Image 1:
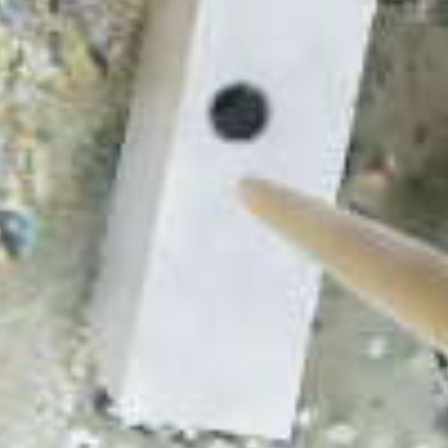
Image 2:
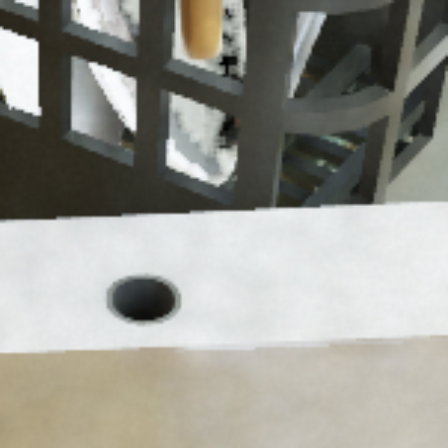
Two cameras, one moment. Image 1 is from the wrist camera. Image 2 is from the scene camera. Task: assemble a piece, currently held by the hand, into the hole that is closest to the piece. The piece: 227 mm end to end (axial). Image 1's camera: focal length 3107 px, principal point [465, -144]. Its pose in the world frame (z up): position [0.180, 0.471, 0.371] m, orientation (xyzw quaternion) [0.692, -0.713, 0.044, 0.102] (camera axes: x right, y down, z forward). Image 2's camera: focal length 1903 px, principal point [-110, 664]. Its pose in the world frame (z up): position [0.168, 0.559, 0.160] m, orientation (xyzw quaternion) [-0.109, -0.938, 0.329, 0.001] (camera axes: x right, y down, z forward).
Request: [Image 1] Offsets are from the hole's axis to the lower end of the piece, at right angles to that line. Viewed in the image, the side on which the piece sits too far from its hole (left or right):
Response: Left
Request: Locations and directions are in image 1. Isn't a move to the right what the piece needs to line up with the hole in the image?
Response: Yes
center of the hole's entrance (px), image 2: [143, 299]
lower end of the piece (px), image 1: [250, 190]
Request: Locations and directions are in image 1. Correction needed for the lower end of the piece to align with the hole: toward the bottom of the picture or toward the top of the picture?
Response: up
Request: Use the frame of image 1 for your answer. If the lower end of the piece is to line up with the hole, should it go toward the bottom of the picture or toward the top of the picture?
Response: up
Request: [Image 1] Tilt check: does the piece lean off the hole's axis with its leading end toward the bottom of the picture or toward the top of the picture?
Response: down
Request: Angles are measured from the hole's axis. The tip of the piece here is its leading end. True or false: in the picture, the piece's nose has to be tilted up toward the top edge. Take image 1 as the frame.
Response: True
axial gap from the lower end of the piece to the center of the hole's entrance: 28.2 mm
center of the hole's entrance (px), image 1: [239, 113]
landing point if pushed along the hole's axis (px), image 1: [214, 142]
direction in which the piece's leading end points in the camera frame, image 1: [-0.24, 0.00, 0.97]
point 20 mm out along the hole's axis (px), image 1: [265, 144]
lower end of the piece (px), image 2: [202, 49]
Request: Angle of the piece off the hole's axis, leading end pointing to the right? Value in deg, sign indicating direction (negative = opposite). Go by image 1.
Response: -2
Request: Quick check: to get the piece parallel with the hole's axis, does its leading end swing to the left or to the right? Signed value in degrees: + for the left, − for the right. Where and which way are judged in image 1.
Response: -2
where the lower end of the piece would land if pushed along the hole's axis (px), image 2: [184, 312]
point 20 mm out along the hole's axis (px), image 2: [151, 120]
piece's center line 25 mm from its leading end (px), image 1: [298, 219]
